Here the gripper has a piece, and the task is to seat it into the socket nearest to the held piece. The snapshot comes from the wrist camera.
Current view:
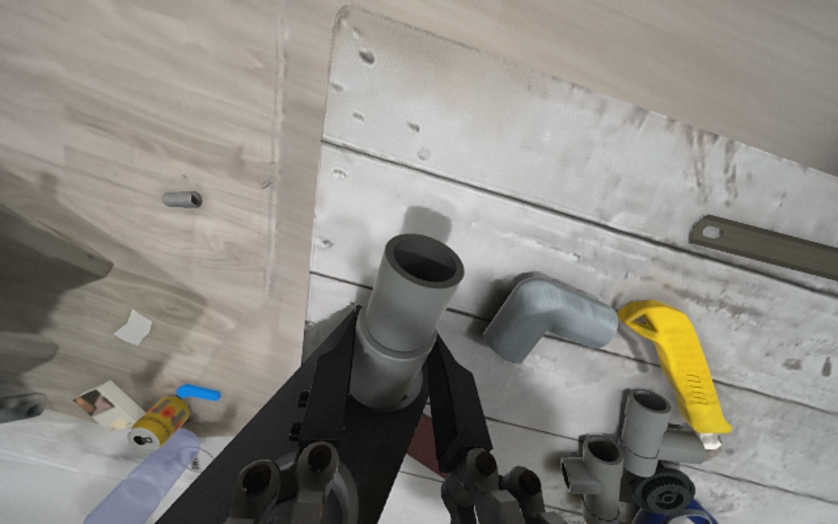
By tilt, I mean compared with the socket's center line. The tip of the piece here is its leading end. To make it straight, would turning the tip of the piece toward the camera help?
Yes
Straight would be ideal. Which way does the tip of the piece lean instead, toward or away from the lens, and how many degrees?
Away from the lens, 2°
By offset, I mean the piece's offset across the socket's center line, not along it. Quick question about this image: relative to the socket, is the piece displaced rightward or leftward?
It's displaced leftward.
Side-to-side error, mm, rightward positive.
-3 mm
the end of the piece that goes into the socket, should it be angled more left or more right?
right
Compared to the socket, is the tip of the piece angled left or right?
Left.
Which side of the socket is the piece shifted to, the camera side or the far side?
The camera side, 6 mm.
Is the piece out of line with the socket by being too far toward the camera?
Yes
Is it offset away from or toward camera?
Toward
